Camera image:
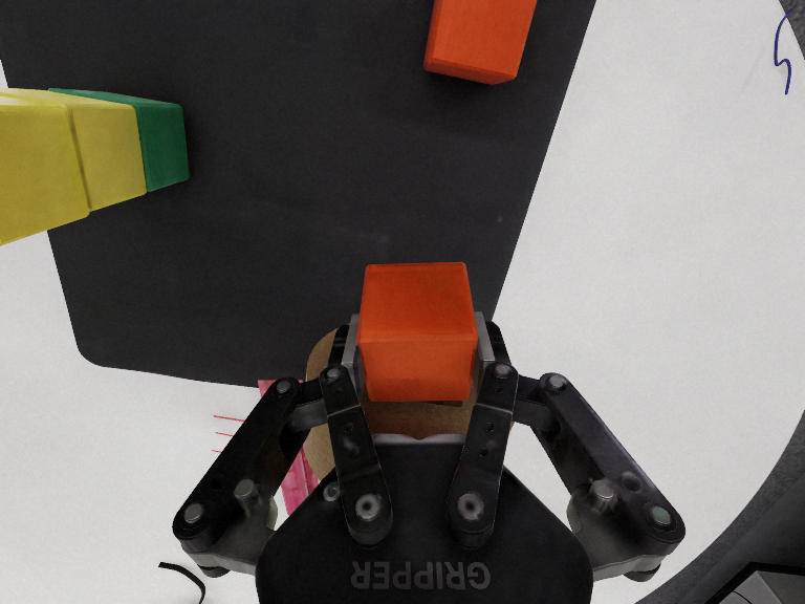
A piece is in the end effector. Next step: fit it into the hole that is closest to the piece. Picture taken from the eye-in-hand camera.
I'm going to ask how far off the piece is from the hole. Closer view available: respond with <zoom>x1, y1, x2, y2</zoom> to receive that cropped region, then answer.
<zoom>320, 270, 540, 490</zoom>
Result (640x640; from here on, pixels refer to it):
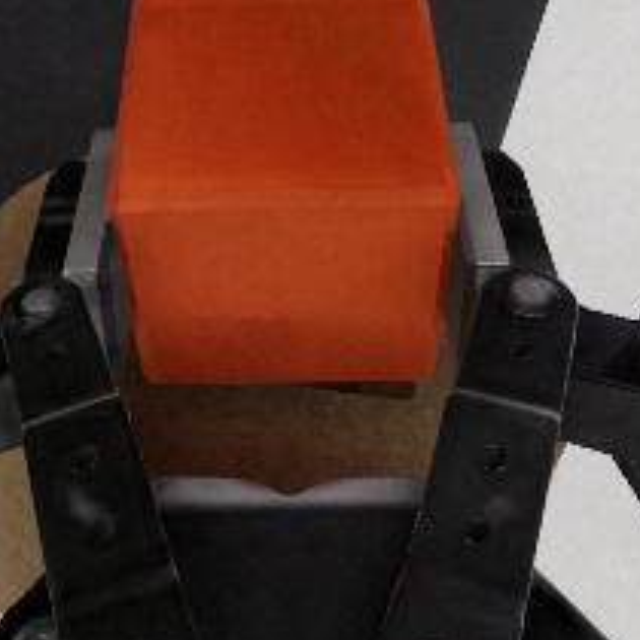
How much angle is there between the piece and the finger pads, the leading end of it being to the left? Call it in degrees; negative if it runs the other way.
0
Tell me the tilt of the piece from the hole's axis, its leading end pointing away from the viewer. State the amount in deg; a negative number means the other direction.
20
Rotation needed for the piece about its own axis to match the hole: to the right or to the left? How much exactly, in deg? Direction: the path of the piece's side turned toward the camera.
0°
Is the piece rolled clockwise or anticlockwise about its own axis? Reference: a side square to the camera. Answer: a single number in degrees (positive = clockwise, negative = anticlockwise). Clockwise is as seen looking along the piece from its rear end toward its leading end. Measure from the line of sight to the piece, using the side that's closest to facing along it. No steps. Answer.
0
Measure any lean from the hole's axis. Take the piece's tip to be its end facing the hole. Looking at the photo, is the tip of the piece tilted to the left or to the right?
To the right.
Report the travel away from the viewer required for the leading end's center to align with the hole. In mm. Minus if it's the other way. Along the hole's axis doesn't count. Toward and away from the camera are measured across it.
7.4
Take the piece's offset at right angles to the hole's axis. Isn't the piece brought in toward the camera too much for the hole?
Yes
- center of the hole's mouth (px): x=274, y=295
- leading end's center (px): x=286, y=268
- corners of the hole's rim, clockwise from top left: x=155, y=206, x=382, y=239, x=418, y=402, x=138, y=365
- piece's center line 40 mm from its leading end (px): x=281, y=120
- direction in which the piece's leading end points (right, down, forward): [0.05, 0.71, 0.70]
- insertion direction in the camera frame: [-0.18, 0.88, 0.45]
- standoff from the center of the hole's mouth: 12.2 mm
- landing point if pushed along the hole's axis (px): x=273, y=319
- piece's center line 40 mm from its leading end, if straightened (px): x=331, y=79
